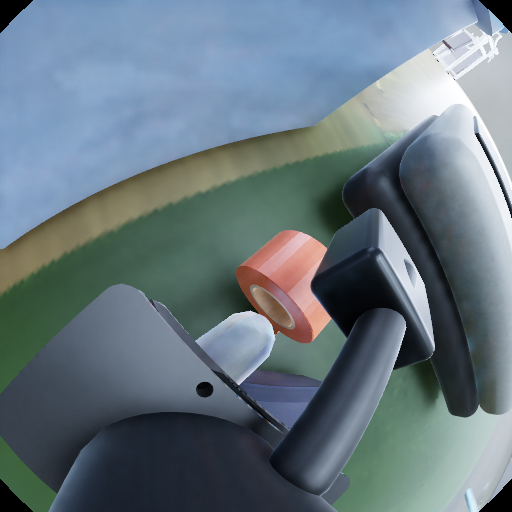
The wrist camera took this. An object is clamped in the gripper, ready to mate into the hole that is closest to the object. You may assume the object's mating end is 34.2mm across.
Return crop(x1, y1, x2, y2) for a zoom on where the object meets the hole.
crop(160, 260, 300, 400)
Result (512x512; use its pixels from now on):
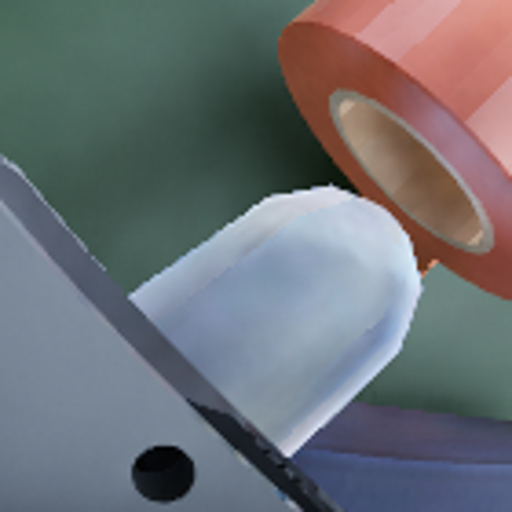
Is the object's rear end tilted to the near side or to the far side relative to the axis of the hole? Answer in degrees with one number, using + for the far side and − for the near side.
1
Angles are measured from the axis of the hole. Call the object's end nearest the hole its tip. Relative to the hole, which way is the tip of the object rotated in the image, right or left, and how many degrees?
Right, 4 degrees
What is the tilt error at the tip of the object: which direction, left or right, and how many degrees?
Right, 4°
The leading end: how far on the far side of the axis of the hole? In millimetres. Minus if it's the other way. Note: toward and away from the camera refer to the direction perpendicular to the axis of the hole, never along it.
-2.5
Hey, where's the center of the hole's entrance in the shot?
(408, 174)
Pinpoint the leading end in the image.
(390, 225)
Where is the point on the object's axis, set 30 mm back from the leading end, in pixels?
(256, 336)
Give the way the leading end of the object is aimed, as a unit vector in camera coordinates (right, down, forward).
[0.75, -0.55, 0.37]
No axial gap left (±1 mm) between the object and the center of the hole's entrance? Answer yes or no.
no
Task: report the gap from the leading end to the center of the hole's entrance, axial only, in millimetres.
9.5 mm
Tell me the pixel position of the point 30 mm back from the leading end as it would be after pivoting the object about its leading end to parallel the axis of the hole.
(264, 345)
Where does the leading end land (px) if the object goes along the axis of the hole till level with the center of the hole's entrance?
(427, 188)
